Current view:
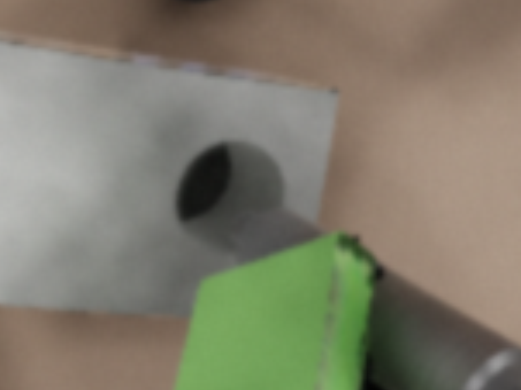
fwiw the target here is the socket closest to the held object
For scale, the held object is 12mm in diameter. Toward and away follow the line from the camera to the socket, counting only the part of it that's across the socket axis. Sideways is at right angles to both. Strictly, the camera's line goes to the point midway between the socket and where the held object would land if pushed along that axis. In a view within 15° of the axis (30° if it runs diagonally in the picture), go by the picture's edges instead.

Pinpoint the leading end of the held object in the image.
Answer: [243, 225]

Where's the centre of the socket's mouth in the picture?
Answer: [231, 197]

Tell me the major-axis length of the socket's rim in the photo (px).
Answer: 117

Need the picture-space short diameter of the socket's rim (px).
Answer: 104

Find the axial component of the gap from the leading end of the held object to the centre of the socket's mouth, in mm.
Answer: 4.9

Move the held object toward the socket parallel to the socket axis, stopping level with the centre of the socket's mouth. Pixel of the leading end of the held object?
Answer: [229, 217]

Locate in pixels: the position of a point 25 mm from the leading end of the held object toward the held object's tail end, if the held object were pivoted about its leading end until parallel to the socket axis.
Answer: [324, 272]

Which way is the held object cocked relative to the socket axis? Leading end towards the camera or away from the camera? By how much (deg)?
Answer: 4° towards

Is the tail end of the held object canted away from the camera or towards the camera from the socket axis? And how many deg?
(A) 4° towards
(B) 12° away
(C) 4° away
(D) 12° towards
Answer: C
